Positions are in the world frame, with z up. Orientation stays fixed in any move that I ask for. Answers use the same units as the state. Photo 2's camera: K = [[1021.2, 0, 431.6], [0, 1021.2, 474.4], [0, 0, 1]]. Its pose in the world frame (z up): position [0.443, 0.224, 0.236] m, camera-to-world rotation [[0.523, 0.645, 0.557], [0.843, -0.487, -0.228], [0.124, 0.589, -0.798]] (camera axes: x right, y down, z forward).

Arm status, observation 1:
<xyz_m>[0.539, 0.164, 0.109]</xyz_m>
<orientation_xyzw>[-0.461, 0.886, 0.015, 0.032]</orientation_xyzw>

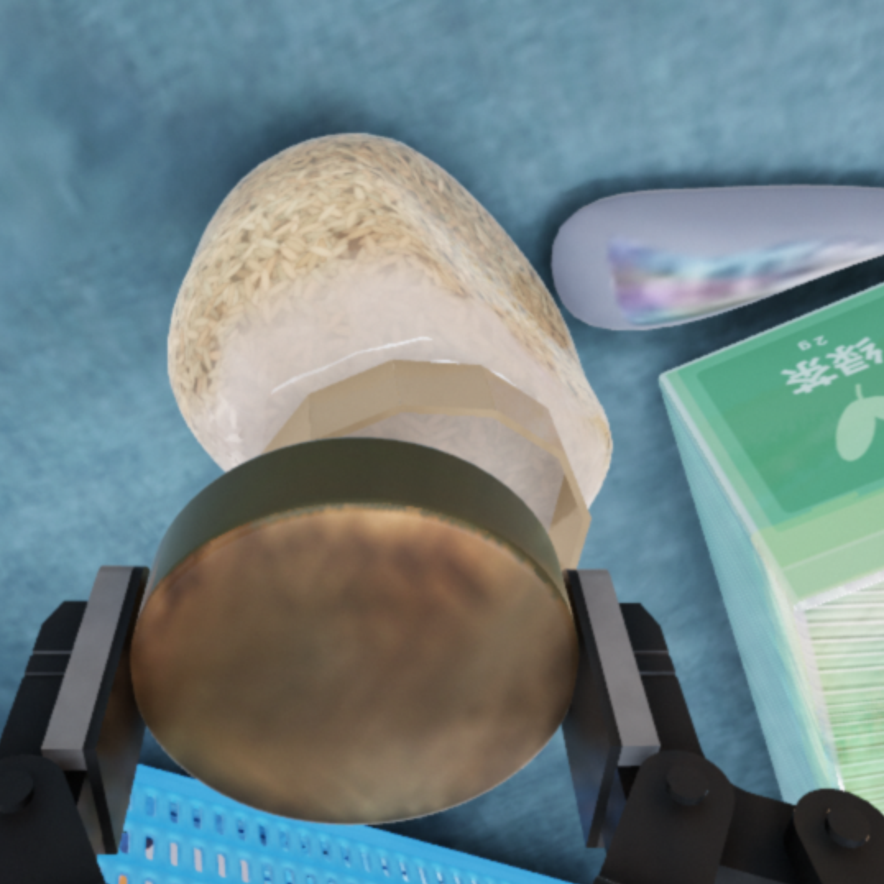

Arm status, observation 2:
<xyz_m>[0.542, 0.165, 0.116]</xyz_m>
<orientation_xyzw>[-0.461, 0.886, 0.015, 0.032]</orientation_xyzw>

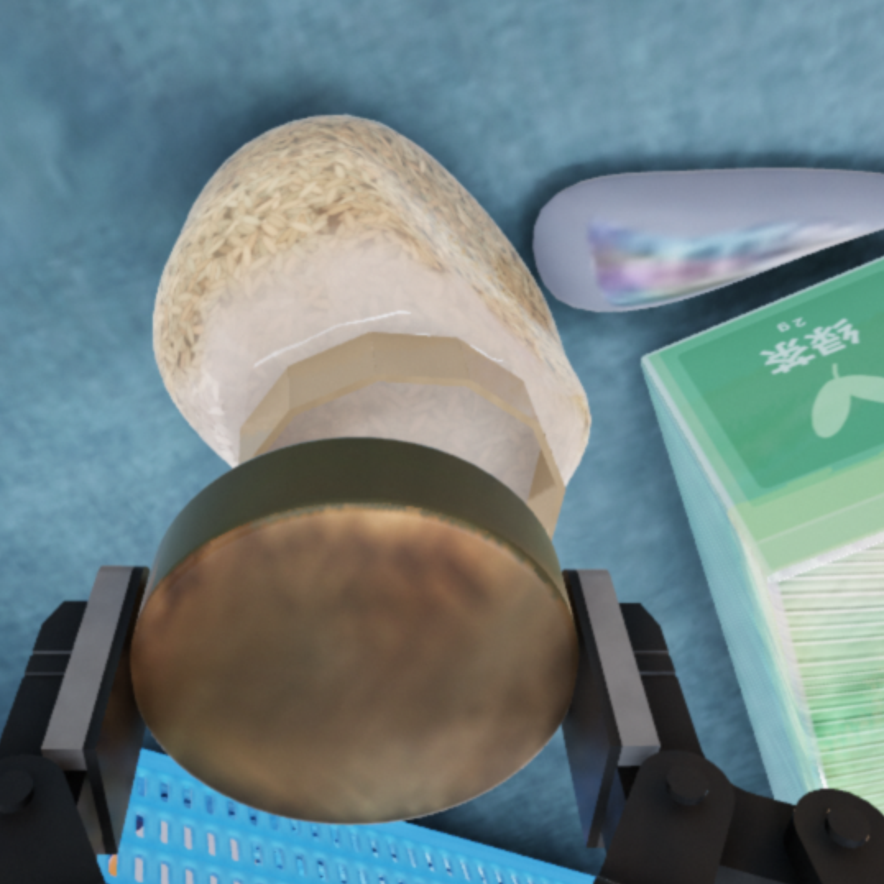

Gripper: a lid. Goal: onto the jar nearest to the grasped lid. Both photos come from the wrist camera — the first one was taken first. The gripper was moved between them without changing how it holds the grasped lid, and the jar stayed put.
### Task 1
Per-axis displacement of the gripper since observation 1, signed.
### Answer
[0.003, 0.001, 0.007]
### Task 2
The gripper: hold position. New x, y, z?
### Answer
[0.542, 0.165, 0.116]
